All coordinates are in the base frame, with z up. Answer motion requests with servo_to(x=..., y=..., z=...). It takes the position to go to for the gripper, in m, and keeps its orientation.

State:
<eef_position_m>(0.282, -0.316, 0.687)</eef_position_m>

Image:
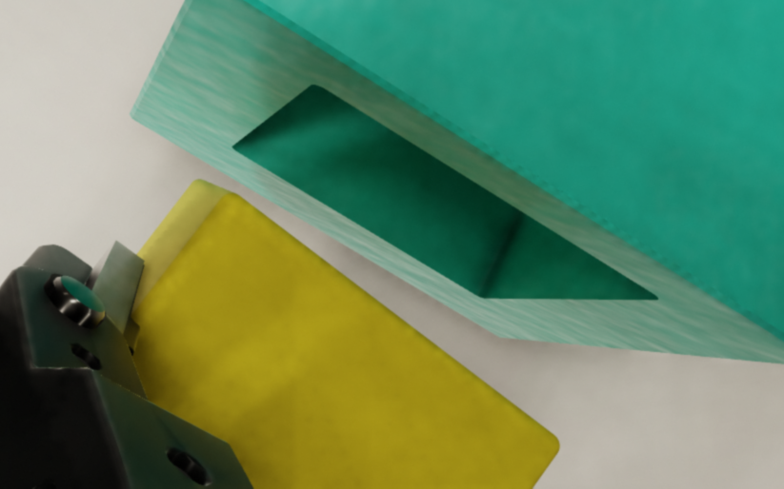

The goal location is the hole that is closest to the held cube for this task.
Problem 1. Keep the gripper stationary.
servo_to(x=0.282, y=-0.316, z=0.687)
